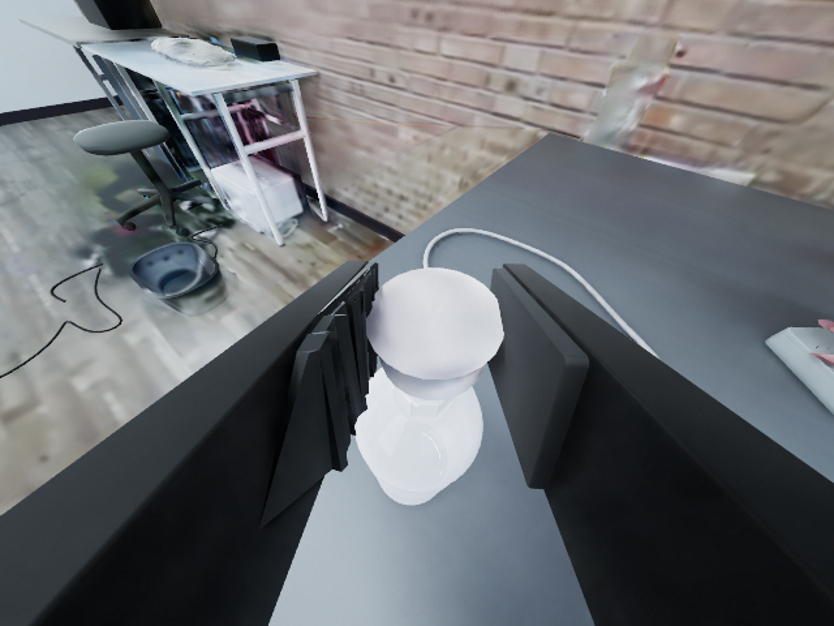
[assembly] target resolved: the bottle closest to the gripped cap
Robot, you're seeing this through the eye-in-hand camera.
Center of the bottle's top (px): (425, 374)
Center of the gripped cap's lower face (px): (432, 348)
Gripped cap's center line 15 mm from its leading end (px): (434, 318)
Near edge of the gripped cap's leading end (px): (423, 400)
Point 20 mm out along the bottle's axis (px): (429, 349)
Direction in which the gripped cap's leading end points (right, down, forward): [0.02, 0.62, 0.79]
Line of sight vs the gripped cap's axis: 30°
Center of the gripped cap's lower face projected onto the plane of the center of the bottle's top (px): (425, 387)
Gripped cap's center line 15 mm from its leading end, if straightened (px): (437, 318)
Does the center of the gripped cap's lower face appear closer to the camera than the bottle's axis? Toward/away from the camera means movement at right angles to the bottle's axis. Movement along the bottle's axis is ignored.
Yes
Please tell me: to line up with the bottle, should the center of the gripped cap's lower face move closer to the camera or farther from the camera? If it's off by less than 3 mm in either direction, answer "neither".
Farther
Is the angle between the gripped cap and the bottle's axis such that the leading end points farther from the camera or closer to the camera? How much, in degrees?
Farther, 1°
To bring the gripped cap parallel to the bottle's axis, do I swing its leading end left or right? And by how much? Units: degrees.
Left, 3°
